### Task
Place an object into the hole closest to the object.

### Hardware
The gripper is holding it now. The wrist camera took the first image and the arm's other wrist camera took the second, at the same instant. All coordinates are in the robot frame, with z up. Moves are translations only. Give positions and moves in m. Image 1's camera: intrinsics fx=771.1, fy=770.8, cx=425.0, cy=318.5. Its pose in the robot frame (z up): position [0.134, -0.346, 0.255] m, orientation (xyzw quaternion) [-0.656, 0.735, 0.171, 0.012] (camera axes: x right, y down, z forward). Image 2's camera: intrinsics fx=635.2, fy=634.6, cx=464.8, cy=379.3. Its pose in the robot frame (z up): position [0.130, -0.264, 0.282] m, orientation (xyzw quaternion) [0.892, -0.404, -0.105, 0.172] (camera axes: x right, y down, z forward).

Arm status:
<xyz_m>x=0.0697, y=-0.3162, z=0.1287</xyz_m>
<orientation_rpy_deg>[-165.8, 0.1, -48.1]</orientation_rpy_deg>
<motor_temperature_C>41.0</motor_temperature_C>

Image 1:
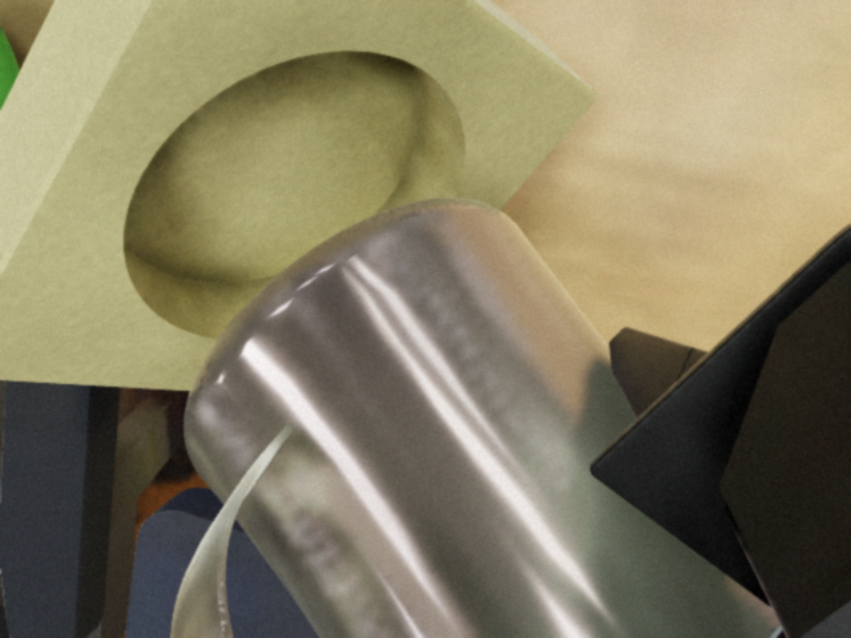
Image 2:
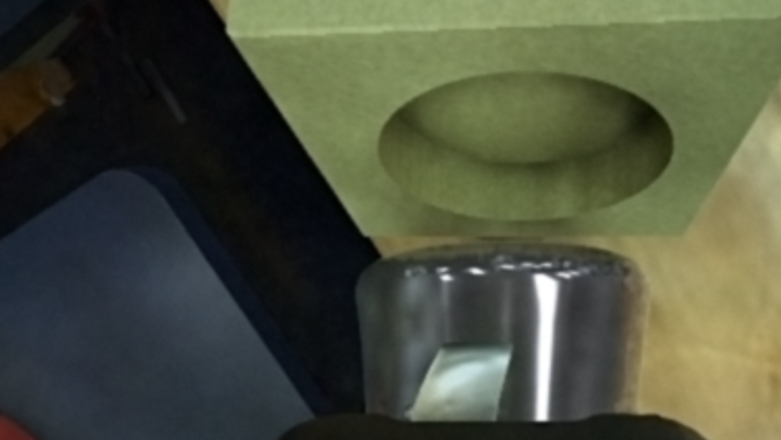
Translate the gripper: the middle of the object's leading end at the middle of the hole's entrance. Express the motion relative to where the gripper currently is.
x=0.0222, y=0.0122, z=-0.0190
